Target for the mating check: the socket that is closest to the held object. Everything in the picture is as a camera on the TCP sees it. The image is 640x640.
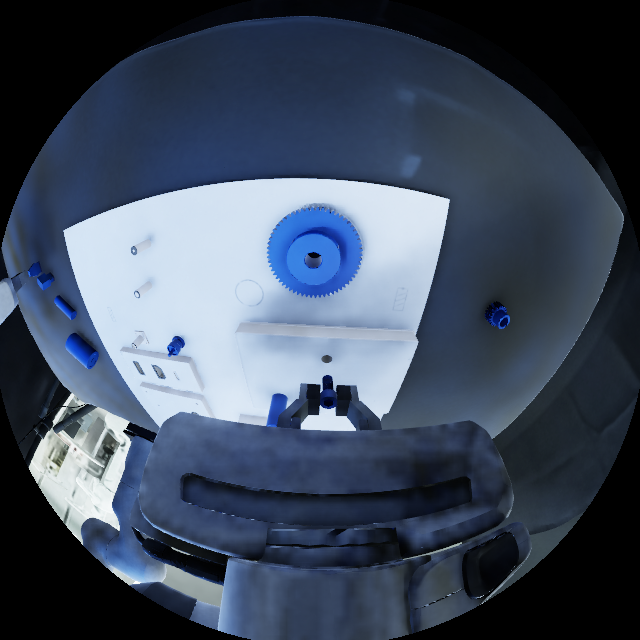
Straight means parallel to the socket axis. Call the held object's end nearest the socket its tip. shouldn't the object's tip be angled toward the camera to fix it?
yes
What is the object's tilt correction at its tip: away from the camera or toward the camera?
The tip needs 9.8° toward the camera.
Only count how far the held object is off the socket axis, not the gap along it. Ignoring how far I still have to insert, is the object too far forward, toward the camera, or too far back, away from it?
It's too far back.
